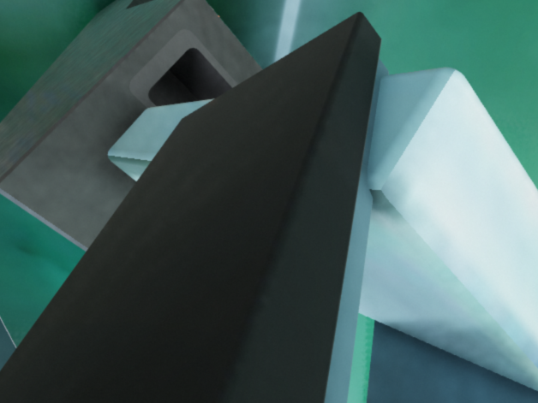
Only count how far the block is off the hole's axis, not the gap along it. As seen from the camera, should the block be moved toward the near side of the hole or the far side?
far
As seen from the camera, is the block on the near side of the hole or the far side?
near
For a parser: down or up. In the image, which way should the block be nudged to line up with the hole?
up
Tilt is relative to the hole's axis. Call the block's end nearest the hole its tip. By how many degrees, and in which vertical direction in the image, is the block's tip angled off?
5° down
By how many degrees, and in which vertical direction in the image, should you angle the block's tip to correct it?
5° up
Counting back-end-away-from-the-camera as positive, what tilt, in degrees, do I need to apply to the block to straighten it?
3 degrees
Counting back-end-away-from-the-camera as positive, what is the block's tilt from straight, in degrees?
-3 degrees
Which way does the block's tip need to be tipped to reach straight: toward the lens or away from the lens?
Toward the lens, by 3°.
